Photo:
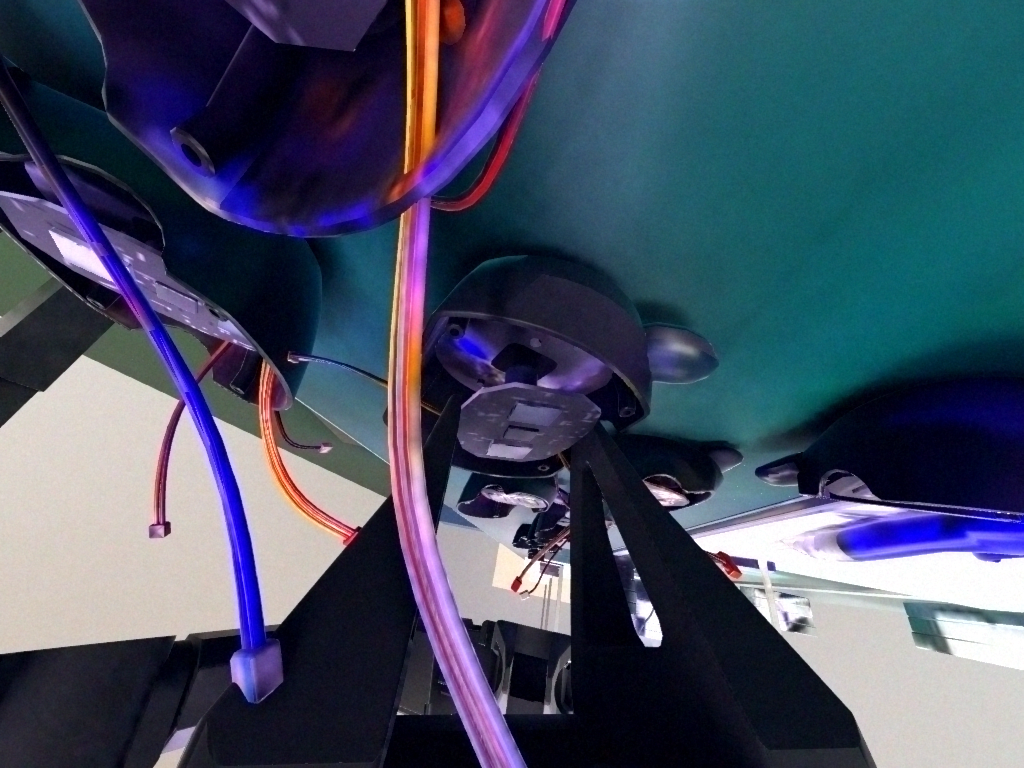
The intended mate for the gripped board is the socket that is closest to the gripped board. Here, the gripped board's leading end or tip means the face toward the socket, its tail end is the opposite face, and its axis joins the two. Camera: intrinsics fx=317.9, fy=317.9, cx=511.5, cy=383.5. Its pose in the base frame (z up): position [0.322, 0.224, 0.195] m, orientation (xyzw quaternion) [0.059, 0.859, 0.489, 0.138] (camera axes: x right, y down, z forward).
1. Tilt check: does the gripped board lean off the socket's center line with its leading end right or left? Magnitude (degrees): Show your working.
Leading end at (521, 371)
20 mm back along its center line: (519, 421)
If it were straight, that would be at (511, 420)
The difference has a component of 7.2 px right
At about 2.92 px/mm, that's 7.2 / 2.92 = 2.5 mm
Its tail end leans asin(2.5 / 20) = 7° that way, so its leading end points left
Final answer: 7° left

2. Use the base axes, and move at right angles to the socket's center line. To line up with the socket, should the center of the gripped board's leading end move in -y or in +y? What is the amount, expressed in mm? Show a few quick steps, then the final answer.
Move right ≈ 0.1 mm, along [-0.95, 0.31, 0.00]
Move away from the camera ≈ 0.1 mm, along [0.31, 0.95, 0.00]
y: 0.1 × 0.31 + 0.1 × 0.95 = 0.1 mm
Final answer: 0.1 mm +y

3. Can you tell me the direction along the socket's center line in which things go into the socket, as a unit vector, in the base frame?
[0.00, 0.00, -1.00]

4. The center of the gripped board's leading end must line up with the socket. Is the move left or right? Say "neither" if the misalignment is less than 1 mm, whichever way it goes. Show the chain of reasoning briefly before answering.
Leading end at (521, 371), socket at (523, 364)
Gap along the axis ≈ 3.2 mm
Pushed straight in, it lands at (522, 364)
Its miss has a component of 0.4 px left
Scale that way ≈ 2.64 px/mm
Offset = 0.4 / 2.64 = 0.2 mm
Final answer: neither

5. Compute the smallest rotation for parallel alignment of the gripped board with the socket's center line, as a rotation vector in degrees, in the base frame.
[2, 7, 0]

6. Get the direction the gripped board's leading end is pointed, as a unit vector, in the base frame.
[0.12, -0.03, -0.99]
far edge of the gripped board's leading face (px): (519, 379)
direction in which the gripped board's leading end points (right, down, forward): [0.06, -0.87, 0.49]
